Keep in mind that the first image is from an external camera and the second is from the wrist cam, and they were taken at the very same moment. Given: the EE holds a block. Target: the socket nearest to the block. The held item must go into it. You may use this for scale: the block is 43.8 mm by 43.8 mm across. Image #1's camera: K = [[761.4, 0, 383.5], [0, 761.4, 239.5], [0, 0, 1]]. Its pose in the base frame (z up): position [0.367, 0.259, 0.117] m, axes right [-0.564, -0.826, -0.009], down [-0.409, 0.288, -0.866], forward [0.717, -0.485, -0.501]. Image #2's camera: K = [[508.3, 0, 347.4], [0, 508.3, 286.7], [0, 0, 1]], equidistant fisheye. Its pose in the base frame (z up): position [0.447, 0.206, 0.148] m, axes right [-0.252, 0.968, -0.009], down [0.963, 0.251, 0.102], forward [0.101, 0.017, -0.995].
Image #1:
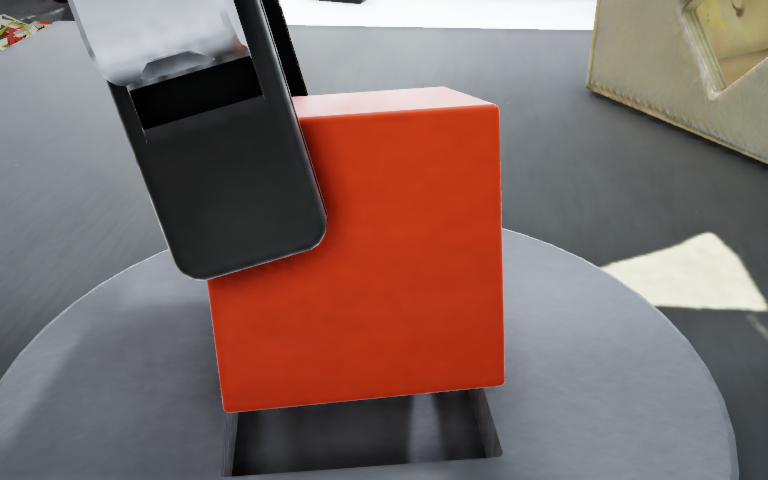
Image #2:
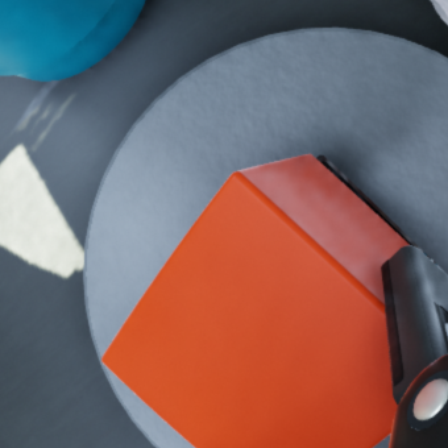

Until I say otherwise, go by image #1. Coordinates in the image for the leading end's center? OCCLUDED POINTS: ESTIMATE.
(358, 346)

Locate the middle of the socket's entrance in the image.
(355, 373)

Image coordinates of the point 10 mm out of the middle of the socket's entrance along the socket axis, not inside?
(353, 330)

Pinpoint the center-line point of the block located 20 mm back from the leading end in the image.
(350, 240)

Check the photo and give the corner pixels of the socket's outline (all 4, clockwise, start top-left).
(240, 310), (456, 297), (504, 456), (218, 477)

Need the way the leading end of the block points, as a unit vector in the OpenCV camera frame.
[0.06, 0.96, 0.26]

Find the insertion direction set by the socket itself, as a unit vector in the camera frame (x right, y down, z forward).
[0.01, 0.87, 0.50]

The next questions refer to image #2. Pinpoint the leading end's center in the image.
(319, 286)

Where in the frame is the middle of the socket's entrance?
(323, 284)

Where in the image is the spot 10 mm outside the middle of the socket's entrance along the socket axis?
(321, 289)

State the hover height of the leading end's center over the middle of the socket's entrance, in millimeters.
6.1

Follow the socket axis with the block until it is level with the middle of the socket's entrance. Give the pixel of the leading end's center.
(320, 283)

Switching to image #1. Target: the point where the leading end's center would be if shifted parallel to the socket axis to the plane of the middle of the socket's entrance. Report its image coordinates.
(358, 372)

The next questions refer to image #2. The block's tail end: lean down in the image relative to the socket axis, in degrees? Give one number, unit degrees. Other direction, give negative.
12

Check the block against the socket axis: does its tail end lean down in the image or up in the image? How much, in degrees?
12° down

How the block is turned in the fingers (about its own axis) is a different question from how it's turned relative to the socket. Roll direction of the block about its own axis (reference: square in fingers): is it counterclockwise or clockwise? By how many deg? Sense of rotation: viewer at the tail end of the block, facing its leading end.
1° counterclockwise

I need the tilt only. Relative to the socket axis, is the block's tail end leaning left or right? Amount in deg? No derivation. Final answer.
9° left

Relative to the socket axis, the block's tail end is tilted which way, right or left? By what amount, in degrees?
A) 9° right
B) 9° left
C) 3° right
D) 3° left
B

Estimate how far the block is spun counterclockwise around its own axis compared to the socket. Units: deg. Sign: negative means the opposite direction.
1

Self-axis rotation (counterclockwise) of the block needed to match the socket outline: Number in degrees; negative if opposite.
-1

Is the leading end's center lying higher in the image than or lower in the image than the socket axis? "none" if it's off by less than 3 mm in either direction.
none
